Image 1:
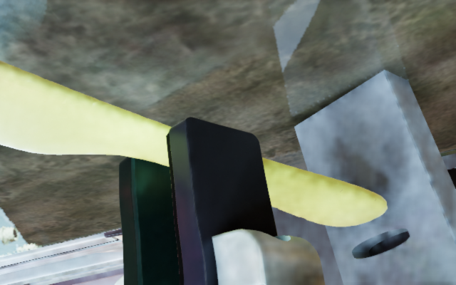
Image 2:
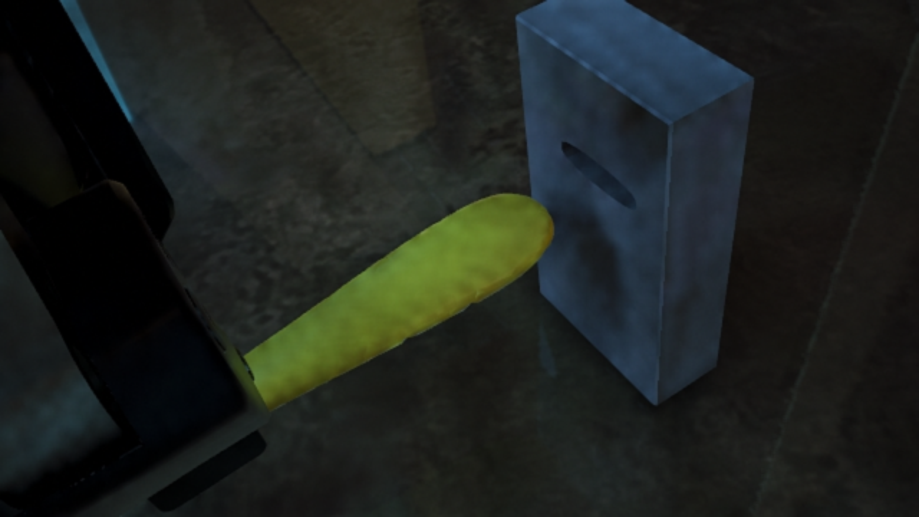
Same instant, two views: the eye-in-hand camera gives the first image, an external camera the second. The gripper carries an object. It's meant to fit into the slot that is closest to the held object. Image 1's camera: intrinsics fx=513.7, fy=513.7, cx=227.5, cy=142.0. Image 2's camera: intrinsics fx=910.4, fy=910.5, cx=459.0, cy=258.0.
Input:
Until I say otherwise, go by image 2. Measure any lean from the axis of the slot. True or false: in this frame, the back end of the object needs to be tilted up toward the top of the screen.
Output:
True
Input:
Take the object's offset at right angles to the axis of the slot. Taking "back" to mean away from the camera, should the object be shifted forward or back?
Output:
forward
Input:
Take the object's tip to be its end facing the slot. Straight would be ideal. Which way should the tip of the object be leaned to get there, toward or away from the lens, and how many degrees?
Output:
Away from the lens, 6°
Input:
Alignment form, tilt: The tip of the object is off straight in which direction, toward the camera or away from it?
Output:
The tip is off straight by 6° toward the camera.
